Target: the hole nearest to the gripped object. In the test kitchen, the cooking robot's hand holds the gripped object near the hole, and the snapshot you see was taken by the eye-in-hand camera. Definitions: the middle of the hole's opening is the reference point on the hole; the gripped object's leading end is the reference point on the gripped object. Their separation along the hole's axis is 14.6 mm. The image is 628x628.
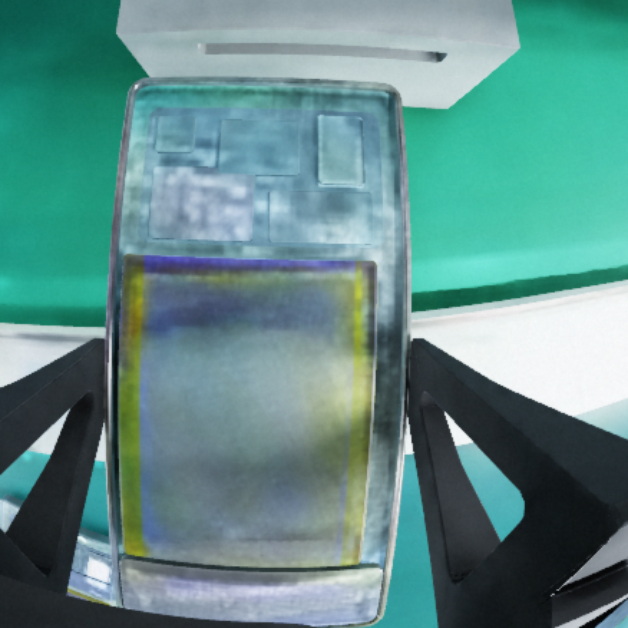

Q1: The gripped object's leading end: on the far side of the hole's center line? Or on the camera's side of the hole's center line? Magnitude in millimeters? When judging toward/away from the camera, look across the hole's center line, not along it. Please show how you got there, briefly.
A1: Leading end at (265, 81), hole at (324, 50)
Gap along the axis ≈ 14.6 mm
Pushed straight in, it lands at (266, 38)
Its miss has a component of 11.5 px towards the camera
Scale that way ≈ 1.36 px/mm
Offset = 11.5 / 1.36 = 8.5 mm
Answer: camera's side, 8.5 mm
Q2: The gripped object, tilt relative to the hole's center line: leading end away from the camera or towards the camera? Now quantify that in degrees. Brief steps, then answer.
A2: If it were straight, the gripped object would be seen about 69° from end-on
It's seen about 62° from end-on
Its tail end leans 69 - 62 = 7° towards the camera, so its leading end points away from the camera
Answer: away, 7°
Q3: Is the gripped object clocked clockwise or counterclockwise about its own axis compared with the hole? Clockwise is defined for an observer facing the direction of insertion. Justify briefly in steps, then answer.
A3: Across its leading end, its midline runs from (139, 82) to (392, 88)
Matched to the hole, that would run from (140, 83) to (393, 86)
So it's rolled about 2° clockwise
Answer: clockwise
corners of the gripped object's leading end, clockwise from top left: (136, 76), (395, 82), (389, 93), (142, 87)
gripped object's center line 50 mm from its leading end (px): (260, 252)
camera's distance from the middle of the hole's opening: 14.5 cm
